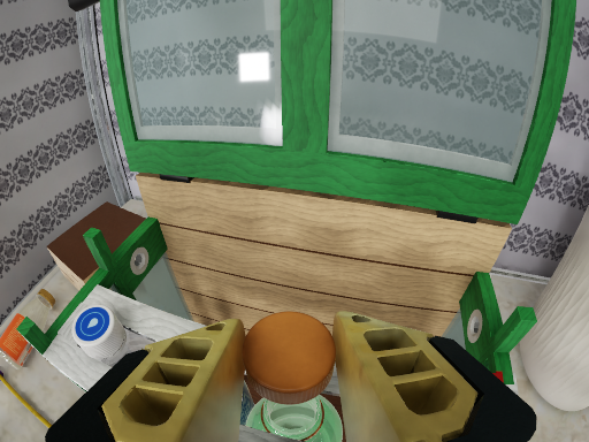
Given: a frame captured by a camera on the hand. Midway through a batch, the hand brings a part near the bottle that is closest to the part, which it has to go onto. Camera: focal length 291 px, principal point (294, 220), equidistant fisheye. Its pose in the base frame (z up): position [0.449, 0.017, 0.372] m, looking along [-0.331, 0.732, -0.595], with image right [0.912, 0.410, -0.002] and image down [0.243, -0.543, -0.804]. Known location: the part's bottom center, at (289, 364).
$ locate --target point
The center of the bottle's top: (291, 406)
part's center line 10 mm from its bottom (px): (288, 351)
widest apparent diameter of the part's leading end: 88 px
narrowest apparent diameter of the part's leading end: 77 px
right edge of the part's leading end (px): (333, 361)
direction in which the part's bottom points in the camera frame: [0.00, 0.79, 0.62]
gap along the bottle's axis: 35.6 mm
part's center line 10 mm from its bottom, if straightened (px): (289, 351)
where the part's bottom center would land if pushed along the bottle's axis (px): (290, 396)
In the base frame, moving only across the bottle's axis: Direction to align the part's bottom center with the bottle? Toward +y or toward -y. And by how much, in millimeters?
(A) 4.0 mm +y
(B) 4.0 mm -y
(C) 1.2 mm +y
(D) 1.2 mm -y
B
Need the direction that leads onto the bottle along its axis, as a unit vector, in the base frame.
[0.00, 0.00, -1.00]
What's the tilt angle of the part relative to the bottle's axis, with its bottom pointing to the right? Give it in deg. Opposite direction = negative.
0.2
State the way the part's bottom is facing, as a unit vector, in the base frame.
[-0.01, 0.02, -1.00]
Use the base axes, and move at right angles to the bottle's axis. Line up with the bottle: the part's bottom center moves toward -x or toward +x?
+x
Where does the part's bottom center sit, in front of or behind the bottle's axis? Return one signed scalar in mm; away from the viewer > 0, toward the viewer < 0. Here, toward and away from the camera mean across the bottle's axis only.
4.7
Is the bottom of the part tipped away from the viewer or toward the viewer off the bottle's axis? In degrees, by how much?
away, 1.5 degrees
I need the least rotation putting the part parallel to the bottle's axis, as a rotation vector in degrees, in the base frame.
[-1, -1, 0]
